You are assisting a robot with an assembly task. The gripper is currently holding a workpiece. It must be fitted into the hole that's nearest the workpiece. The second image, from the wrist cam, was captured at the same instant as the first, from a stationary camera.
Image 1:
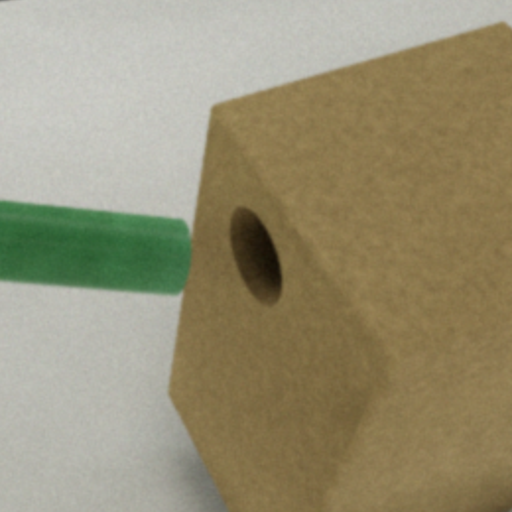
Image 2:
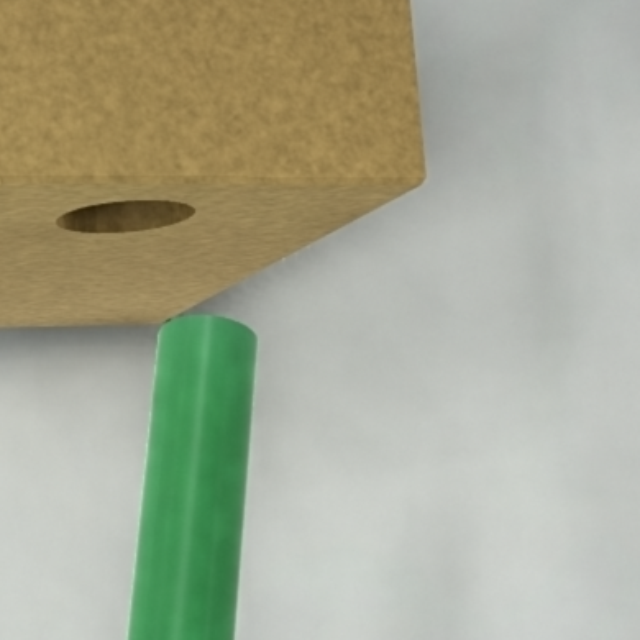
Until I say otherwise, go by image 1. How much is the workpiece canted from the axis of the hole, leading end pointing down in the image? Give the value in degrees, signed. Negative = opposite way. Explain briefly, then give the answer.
Leading end at (176, 257)
10 mm back along its center line: (83, 249)
If it were straight, that would be at (86, 286)
The difference has a component of 36.0 px up in the image
At about 9.95 px/mm, that's 36.0 / 9.95 = 3.6 mm
Its back end leans asin(3.6 / 10) = 21° that way, so its leading end points down in the image
Answer: 21
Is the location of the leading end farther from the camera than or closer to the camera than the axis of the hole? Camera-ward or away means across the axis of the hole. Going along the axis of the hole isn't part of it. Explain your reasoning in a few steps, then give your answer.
Image 1: leading end at (176, 257), hole at (254, 256)
Image 2: leading end at (208, 339), hole at (125, 217)
Let g be the gap along the axis, d the offset away from image 1's camera, and s the offset downward in image 1
s ≈ -2.5 mm
In image 1 it looks 7.4 mm out along the axis: 0.92 g + 0.39 d = 7.4
In image 2 it looks 5.8 mm across the axis (right is positive): -0.79 d + 0.61 s = 5.8
Solving: g = 12.0 mm, d = -9.3 mm
Answer: closer
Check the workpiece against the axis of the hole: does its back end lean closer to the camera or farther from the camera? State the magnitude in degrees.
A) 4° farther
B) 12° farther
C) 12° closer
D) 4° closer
D
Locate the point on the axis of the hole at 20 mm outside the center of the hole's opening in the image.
(92, 309)
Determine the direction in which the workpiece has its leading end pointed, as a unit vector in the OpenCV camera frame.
[0.97, 0.09, 0.20]
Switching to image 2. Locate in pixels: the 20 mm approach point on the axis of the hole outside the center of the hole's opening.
(144, 453)
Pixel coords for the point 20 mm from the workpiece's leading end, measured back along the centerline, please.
(185, 575)
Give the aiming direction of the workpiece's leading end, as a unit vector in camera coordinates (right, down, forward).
[0.10, -0.91, 0.39]
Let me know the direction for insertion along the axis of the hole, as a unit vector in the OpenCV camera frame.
[-0.08, -0.99, 0.07]
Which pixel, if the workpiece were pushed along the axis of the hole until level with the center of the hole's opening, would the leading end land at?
(196, 190)
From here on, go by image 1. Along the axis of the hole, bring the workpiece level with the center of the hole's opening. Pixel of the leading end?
(280, 224)
